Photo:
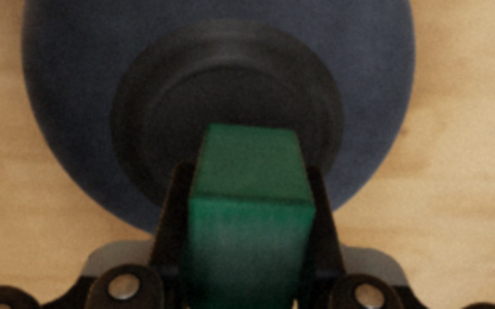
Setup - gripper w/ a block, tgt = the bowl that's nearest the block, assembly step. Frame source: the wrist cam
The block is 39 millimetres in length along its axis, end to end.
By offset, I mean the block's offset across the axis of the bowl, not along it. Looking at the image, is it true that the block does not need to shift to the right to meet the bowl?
Yes

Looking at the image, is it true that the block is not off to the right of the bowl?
No

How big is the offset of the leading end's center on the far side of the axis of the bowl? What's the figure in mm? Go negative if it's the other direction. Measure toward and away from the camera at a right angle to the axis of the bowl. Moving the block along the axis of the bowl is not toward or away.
+2

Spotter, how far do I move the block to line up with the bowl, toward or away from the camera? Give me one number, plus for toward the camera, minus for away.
+2 mm

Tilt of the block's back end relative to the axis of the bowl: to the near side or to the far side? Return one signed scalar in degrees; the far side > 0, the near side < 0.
-6

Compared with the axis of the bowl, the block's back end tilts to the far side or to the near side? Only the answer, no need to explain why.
near side

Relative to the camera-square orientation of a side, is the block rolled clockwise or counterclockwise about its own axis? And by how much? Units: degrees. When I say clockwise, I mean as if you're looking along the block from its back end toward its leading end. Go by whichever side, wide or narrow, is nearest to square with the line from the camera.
clockwise, 4°

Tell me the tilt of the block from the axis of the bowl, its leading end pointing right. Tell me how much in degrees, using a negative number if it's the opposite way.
+4

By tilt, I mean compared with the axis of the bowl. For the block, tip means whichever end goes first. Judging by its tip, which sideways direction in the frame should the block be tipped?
Left

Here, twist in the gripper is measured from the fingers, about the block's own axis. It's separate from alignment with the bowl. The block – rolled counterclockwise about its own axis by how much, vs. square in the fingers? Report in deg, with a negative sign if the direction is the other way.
-2
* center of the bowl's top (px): (230, 146)
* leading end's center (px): (246, 178)
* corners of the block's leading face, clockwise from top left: (206, 120), (296, 127), (279, 226), (204, 221)
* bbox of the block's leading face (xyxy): [204, 120, 296, 226]
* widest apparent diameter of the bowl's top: 197 px
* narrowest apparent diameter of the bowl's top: 170 px
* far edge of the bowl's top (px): (238, 217)
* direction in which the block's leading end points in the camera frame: [-0.01, -0.54, 0.84]
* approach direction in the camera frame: [-0.08, -0.62, 0.78]
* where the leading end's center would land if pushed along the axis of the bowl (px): (242, 150)
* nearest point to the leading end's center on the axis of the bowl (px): (232, 173)
